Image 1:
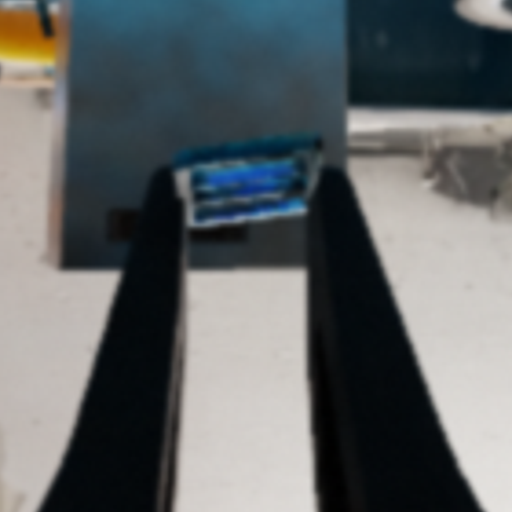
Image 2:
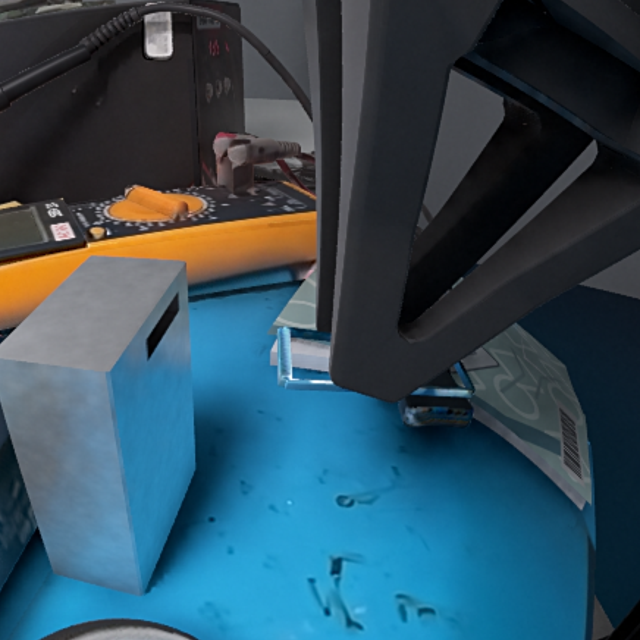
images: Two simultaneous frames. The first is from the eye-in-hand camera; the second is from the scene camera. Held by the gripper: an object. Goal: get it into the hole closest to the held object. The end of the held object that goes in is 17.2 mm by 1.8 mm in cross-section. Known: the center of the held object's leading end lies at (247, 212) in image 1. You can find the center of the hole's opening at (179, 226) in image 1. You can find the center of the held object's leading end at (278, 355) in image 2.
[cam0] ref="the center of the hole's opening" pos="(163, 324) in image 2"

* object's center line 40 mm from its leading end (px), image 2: (467, 384)
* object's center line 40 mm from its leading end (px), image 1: (288, 145)
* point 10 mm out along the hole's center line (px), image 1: (193, 226)
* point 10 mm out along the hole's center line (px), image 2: (211, 329)
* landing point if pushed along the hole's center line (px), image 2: (158, 340)

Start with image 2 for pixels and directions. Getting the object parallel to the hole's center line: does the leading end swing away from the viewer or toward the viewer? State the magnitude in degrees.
away, 13.0 degrees

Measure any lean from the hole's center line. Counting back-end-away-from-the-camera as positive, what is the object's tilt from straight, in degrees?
13.0 degrees

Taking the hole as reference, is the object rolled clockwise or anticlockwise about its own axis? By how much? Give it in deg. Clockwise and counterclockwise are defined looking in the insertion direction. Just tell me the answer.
anticlockwise, 6.9 degrees

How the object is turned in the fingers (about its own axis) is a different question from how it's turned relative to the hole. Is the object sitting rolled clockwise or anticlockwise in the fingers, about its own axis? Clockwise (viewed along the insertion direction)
anticlockwise
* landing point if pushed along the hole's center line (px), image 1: (204, 214)

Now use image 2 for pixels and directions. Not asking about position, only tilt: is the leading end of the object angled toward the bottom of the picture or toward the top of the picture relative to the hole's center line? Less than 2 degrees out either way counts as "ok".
ok

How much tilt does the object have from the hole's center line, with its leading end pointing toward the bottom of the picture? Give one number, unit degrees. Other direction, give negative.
-1.1

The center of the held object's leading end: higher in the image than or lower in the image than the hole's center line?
lower

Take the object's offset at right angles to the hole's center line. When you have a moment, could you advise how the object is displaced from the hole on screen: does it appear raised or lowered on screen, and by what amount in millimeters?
Lowered, 3.5 mm

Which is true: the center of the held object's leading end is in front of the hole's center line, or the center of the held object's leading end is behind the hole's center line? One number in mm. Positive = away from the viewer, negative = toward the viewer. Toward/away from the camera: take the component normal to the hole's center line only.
-2.4

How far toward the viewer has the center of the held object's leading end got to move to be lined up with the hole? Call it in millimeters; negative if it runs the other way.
-2.4
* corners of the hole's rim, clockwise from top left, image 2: (177, 292), (178, 311), (148, 359), (146, 339)

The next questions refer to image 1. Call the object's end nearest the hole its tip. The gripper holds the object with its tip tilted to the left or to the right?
The tip is tilted to the right.

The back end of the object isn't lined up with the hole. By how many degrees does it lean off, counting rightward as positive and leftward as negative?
-10.3°
